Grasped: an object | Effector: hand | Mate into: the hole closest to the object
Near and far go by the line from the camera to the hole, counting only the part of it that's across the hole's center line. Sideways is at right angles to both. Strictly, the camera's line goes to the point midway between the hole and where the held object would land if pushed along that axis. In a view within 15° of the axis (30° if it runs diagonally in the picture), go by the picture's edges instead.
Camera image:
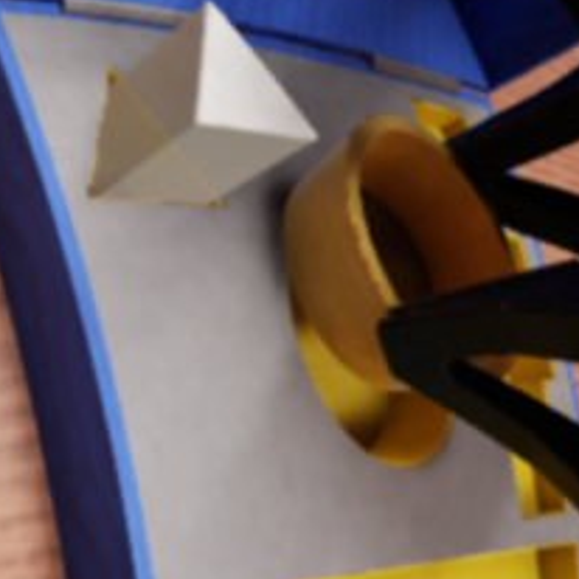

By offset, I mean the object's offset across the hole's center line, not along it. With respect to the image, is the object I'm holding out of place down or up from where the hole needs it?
up
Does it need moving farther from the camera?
Yes.
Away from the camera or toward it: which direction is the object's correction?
Away from the camera.
